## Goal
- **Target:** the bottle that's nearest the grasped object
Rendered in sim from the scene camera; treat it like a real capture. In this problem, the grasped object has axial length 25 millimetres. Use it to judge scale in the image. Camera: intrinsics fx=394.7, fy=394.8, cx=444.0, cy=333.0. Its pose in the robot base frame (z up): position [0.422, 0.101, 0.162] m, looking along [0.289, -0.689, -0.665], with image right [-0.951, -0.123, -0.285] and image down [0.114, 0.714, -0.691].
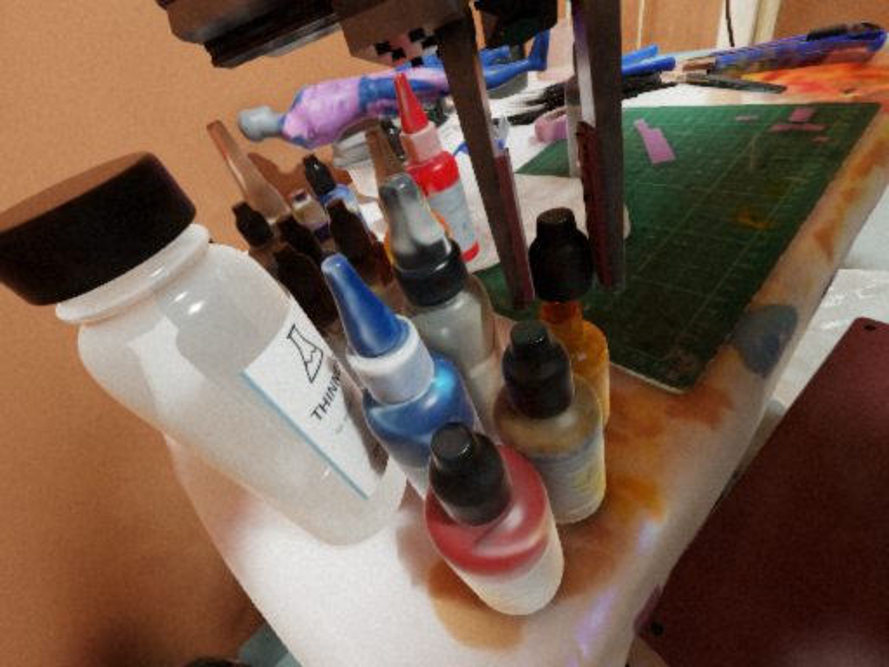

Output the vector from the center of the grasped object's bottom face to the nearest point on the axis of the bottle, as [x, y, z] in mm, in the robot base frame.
[2.0, -1.4, 0.0]
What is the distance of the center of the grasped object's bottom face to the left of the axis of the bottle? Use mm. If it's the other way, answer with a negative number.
-2
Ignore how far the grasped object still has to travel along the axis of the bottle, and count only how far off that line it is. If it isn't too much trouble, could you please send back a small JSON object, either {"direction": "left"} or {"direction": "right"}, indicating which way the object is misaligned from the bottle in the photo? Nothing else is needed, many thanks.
{"direction": "right"}
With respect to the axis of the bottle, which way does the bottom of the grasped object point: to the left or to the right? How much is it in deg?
1 degree right
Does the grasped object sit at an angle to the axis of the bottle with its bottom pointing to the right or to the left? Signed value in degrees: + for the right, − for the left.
+1
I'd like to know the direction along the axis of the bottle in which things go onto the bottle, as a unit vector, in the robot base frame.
[0.00, 0.00, -1.00]
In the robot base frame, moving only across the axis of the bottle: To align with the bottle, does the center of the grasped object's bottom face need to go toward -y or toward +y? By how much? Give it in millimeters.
1 mm -y
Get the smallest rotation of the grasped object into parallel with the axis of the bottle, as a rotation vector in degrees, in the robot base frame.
[-5, -1, 0]
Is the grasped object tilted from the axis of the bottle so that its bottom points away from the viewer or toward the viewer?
toward
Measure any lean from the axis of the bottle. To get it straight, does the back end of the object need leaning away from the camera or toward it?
Toward the camera
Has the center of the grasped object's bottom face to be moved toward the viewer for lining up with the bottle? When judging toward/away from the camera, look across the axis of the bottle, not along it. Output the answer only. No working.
no
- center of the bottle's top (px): (559, 309)
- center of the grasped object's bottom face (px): (563, 285)
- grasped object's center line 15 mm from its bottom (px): (557, 244)
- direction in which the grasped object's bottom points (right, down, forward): [0.29, 0.75, 0.59]
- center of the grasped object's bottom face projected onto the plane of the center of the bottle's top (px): (566, 311)
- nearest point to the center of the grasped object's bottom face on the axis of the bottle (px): (556, 284)
